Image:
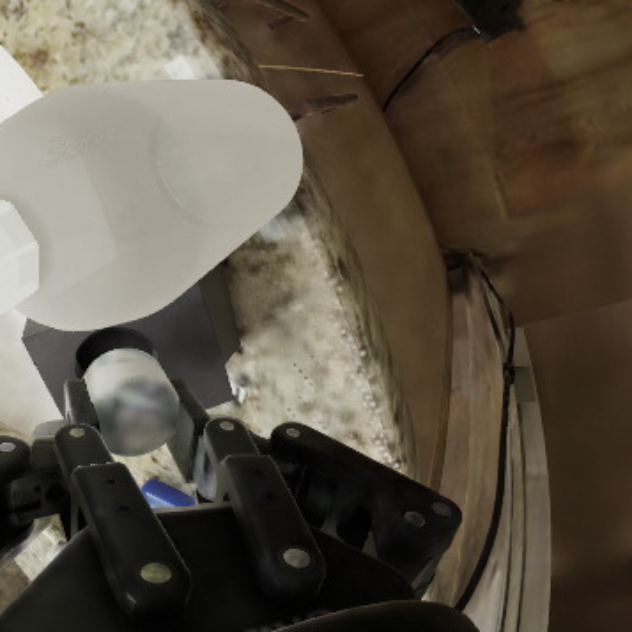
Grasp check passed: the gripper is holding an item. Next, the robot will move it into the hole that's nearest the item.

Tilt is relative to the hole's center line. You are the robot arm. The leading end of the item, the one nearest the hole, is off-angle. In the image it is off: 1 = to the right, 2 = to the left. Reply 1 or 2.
2
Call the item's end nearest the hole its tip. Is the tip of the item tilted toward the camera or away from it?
away
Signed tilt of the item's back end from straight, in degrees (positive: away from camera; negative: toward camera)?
-4°
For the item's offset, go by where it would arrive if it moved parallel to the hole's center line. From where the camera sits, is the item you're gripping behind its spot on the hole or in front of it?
In front
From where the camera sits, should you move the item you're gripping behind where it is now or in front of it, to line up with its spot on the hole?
Behind
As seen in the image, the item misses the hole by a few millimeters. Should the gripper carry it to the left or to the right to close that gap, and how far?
To the left, 2 mm
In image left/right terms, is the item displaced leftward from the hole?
No
